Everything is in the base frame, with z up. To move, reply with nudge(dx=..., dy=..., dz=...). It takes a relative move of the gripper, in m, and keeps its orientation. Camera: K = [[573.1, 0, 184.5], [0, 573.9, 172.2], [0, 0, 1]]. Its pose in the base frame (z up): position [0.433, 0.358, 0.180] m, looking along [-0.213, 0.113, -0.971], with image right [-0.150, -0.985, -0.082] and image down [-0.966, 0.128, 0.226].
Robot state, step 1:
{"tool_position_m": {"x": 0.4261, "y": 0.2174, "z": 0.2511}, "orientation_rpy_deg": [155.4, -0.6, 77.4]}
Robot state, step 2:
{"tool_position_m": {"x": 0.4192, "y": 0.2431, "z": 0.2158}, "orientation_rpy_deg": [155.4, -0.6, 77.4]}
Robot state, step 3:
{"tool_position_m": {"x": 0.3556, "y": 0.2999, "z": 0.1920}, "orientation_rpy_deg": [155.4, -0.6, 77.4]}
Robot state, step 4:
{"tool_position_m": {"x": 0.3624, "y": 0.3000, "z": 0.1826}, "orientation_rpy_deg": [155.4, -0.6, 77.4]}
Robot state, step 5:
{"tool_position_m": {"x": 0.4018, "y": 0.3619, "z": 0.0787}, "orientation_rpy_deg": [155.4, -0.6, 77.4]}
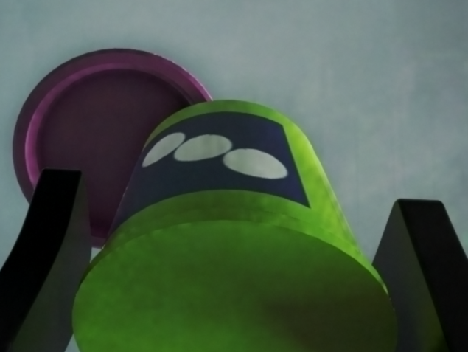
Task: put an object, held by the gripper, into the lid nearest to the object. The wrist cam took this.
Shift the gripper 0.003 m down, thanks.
nudge(dx=0.0000, dy=0.0000, dz=-0.0030)
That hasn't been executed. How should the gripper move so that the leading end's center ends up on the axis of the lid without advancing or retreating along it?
nudge(dx=0.0051, dy=0.0254, dz=0.0000)
